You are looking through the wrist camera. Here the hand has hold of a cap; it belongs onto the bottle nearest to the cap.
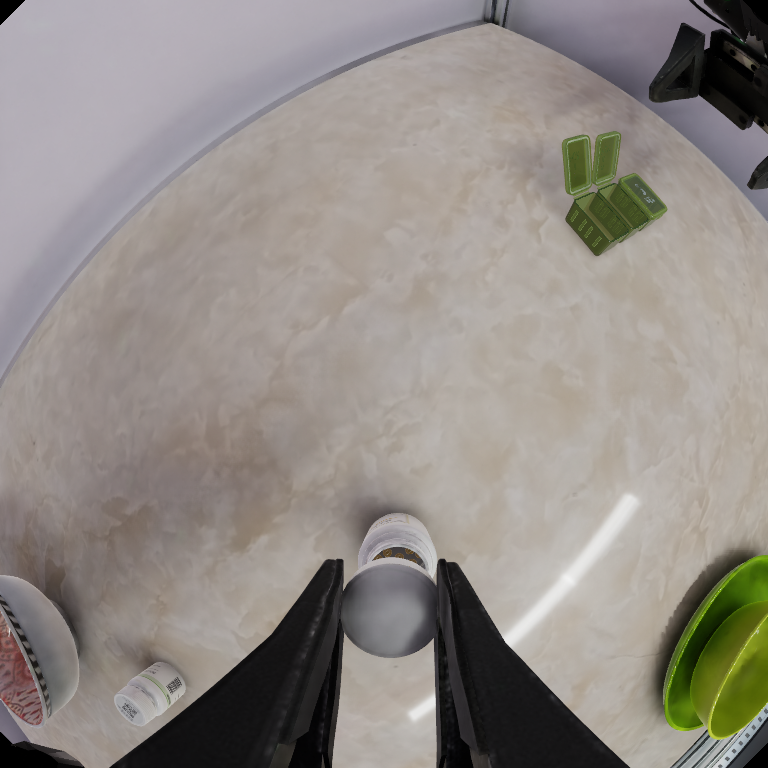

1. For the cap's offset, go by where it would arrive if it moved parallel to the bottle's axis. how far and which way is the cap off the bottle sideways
2 mm left

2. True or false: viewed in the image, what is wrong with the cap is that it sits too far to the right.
False

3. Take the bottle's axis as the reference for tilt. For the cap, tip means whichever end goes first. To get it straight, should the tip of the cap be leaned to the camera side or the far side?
Lean it 7° to the camera side.
